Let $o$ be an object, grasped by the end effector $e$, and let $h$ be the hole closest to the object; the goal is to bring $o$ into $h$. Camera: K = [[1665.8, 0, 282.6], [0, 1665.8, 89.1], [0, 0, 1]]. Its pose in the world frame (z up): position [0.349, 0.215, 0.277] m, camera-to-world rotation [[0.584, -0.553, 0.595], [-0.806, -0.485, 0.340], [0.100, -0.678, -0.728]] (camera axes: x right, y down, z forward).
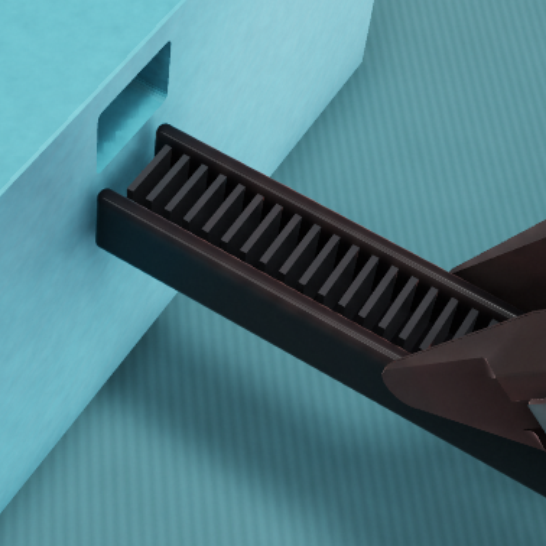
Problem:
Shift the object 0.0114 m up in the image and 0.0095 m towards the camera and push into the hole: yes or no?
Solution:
Yes. It's already straight, so go ahead.
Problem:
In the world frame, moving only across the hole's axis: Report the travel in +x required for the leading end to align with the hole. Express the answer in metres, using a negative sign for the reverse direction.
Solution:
+0.0035
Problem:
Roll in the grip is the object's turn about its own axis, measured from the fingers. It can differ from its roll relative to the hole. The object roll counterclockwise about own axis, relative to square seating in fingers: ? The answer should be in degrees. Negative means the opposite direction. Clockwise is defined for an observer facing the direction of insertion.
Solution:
+0.5
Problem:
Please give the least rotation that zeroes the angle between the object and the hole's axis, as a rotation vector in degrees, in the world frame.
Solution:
[-1, 0, 0]
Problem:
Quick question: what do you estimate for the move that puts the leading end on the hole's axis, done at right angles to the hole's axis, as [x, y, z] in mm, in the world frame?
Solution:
[3.5, 0.3, 14.4]
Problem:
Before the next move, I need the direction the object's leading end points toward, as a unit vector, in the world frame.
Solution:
[-0.10, 1.00, 0.01]
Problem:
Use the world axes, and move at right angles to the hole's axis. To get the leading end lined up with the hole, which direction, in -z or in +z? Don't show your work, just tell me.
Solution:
+z
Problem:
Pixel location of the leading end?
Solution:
[127, 181]
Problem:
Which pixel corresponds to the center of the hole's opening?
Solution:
[134, 107]
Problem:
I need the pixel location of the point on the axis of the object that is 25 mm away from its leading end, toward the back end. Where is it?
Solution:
[254, 251]
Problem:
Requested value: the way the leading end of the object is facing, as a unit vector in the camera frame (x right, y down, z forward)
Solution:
[-0.86, -0.44, 0.27]
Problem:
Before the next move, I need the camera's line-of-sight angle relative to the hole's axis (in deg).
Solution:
69.5
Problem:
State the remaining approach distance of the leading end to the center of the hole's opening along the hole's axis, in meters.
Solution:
0.0017 m
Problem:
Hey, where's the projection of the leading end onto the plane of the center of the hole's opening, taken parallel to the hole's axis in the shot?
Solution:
[119, 177]
